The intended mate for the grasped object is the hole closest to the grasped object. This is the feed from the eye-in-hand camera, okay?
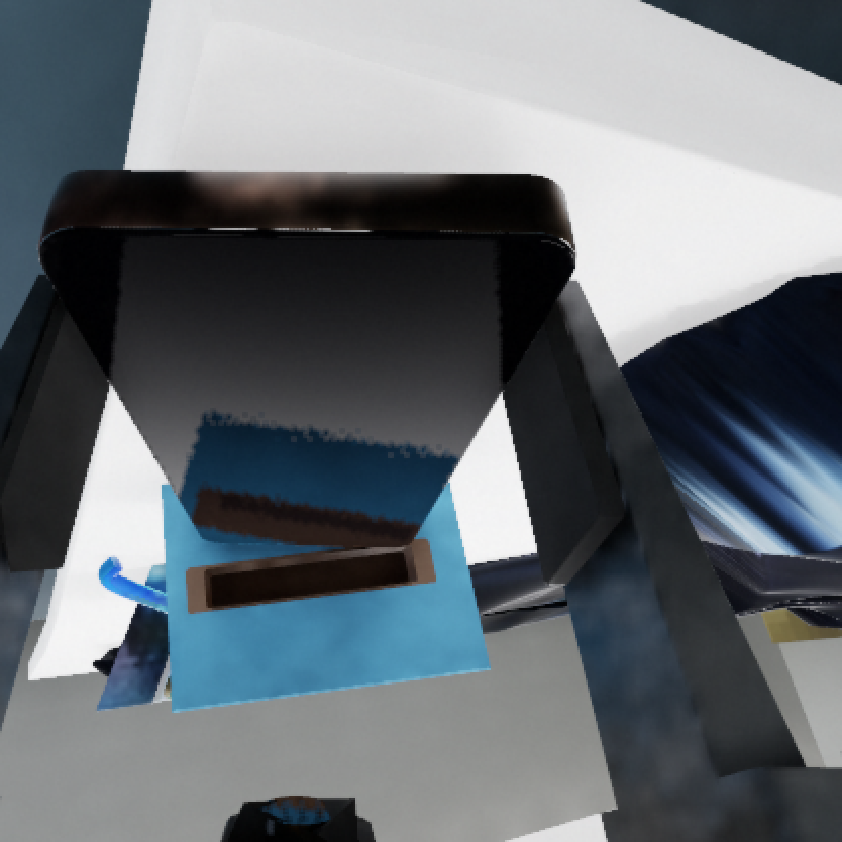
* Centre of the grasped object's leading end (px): (306, 530)
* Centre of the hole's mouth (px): (310, 575)
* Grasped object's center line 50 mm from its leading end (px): (305, 483)
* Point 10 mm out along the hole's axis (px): (310, 571)
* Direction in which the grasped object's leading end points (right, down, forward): [0.02, 0.42, 0.91]
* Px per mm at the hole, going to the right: 2.8
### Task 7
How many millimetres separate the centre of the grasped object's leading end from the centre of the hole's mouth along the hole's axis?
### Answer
Hard to tell when looking along the axis: probably 0 to 17 mm. A look from the side would help.
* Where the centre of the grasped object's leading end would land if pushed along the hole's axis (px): (306, 532)
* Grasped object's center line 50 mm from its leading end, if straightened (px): (307, 493)
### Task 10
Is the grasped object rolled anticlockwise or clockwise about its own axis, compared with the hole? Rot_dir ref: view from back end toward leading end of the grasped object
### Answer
Clockwise
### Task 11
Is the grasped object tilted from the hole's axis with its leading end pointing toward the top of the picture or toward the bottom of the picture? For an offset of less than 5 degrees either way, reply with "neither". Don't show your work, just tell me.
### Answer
neither
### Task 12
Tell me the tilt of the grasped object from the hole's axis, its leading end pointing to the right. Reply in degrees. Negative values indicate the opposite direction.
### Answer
0
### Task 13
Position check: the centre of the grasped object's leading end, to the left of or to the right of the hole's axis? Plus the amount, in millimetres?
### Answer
Left, 1.5 mm
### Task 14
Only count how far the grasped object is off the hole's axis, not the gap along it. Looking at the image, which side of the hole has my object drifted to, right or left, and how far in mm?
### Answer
Left, 1.5 mm
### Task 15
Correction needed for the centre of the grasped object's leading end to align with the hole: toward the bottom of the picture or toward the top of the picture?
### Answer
Down
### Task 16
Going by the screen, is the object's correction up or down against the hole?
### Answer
The correction is down on the screen.
